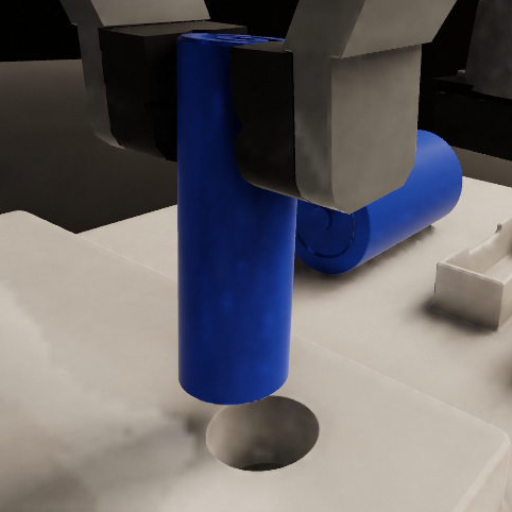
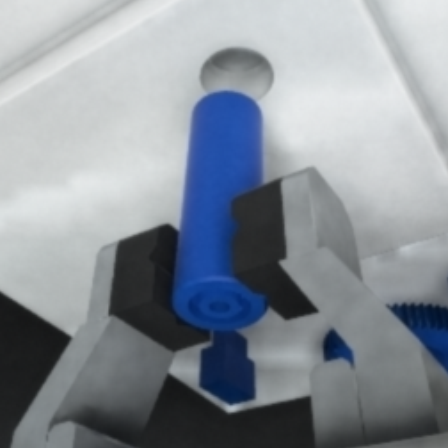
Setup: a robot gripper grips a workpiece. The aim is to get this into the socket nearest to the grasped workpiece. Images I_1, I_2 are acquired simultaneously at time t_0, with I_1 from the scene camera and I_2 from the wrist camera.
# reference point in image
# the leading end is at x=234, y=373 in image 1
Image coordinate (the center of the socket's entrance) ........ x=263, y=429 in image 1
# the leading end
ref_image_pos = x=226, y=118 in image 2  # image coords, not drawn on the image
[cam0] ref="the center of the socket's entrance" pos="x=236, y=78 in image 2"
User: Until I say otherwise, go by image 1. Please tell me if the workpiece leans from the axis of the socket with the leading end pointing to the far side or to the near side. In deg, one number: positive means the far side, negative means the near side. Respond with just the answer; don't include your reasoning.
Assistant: -1
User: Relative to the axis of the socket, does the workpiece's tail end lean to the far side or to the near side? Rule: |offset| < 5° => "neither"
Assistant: neither
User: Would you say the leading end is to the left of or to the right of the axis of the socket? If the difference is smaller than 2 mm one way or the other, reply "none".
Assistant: Left
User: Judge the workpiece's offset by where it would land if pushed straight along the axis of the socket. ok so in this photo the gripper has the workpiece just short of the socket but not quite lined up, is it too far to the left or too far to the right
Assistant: too far to the left
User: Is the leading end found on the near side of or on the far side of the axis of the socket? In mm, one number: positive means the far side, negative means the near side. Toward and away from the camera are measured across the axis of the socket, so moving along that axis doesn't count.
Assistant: 1.2
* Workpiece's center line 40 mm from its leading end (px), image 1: x=240, y=109
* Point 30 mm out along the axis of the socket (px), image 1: x=265, y=248
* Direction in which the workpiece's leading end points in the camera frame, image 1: [-0.08, 0.96, 0.26]
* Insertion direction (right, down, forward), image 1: [-0.06, 0.96, 0.28]
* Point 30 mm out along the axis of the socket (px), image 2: x=236, y=172
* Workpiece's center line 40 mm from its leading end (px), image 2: x=221, y=262
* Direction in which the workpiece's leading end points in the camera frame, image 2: [0.06, -0.71, 0.70]
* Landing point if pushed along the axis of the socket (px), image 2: x=227, y=92
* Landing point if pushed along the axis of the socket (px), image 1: x=234, y=426
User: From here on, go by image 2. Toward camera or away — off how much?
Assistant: 4.0 mm away from the camera.
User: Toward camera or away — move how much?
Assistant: 4.0 mm toward the camera.
